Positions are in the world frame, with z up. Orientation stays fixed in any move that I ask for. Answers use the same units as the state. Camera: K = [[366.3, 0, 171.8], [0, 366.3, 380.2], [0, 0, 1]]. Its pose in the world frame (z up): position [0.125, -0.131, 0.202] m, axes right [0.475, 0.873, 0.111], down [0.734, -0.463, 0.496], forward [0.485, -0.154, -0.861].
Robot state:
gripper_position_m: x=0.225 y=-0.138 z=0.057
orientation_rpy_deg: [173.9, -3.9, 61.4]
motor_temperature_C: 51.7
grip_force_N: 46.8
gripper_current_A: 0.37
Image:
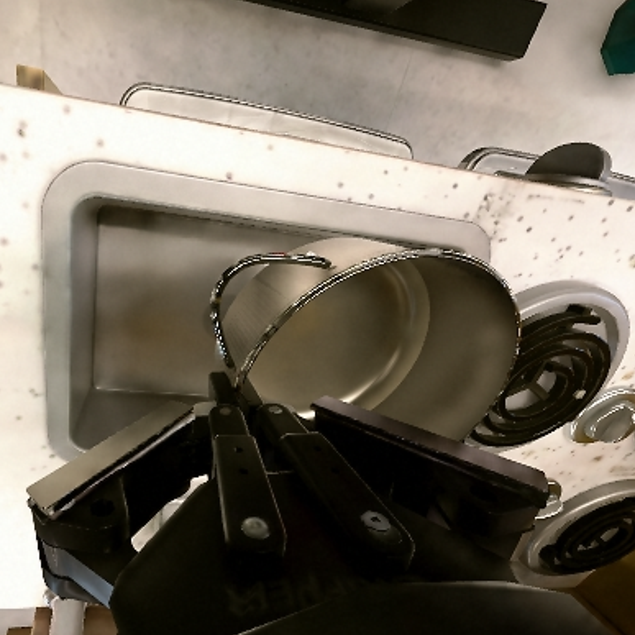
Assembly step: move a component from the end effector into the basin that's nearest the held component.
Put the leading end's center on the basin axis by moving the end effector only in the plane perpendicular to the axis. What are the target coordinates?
x=0.227 y=-0.170 z=0.057
